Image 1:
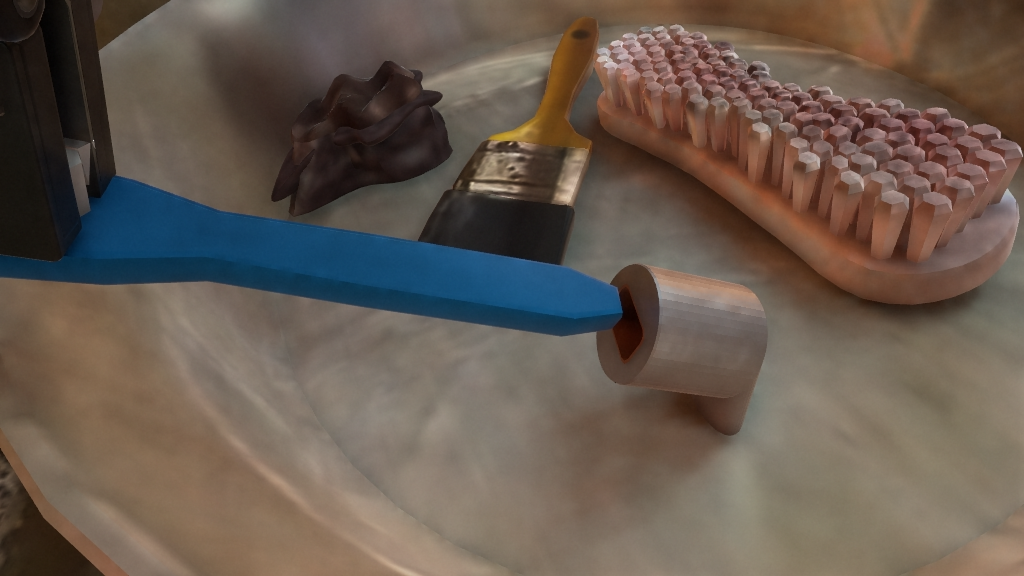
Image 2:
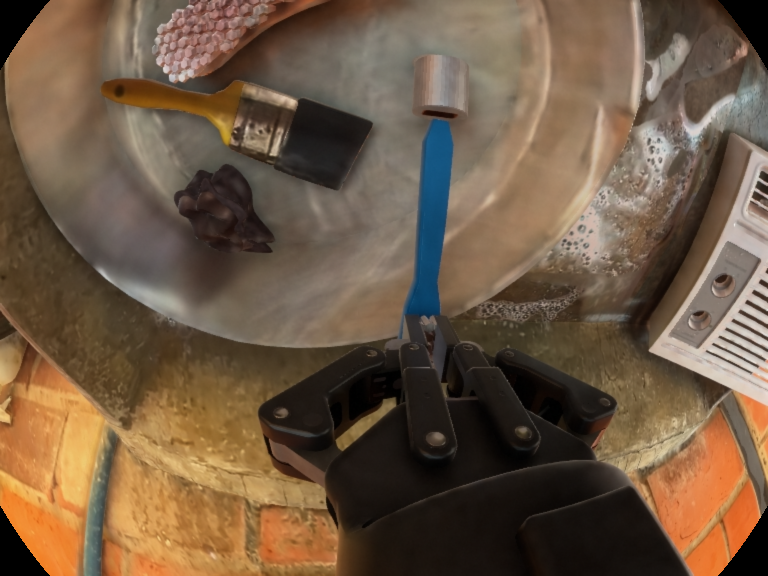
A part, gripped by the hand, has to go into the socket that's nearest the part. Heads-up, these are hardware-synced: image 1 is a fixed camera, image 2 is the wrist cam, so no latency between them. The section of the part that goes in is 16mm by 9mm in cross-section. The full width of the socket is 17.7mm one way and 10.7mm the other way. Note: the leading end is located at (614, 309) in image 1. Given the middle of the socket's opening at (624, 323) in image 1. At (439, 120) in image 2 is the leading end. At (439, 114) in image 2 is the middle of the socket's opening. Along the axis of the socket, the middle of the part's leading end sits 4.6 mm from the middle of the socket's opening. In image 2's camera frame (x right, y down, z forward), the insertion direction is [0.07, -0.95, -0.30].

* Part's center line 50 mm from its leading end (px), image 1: (407, 276)
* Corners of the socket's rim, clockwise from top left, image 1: (626, 282), (645, 336), (623, 364), (607, 310)
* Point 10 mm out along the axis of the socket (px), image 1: (588, 316)
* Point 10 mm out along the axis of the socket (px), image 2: (438, 131)
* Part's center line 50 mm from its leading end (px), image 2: (432, 211)
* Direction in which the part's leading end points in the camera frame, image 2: [0.06, -0.95, -0.32]
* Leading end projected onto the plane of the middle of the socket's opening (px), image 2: (439, 112)
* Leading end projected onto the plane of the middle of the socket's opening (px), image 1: (630, 312)
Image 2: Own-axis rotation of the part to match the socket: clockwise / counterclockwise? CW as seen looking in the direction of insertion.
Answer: Counterclockwise
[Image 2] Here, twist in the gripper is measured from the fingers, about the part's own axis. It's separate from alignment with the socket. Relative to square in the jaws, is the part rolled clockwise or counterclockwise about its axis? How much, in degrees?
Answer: Clockwise, 8°
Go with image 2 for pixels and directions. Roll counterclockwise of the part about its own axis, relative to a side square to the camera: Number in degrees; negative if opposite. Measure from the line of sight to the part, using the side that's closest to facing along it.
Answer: -19
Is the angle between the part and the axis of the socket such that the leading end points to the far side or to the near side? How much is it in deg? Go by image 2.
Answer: Near side, 1°
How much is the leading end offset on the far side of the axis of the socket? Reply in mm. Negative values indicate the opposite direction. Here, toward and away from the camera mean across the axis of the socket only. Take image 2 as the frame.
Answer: -3.4
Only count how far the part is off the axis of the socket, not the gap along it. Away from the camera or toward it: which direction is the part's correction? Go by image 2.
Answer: Away from the camera.
